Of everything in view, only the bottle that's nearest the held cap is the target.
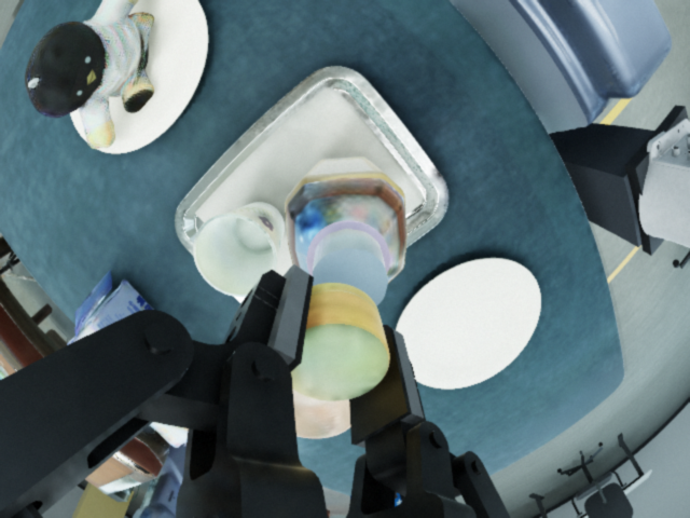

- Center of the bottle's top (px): (349, 284)
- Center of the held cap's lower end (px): (331, 324)
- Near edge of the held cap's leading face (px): (331, 281)
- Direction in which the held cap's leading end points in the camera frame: [-0.07, -0.41, 0.91]
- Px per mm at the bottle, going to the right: 2.9
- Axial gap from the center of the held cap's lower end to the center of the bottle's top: 10.3 mm
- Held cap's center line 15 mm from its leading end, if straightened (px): (330, 354)
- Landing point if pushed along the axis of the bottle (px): (332, 307)
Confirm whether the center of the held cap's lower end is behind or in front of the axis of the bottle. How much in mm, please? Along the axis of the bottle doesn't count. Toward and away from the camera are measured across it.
9.6 mm behind
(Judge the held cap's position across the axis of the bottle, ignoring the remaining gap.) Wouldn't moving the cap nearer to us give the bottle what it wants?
Yes
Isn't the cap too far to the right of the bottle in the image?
No
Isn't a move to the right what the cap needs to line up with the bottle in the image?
Yes
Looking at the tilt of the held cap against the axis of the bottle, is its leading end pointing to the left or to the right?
Left
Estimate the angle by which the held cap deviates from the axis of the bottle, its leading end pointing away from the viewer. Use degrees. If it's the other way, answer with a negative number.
0
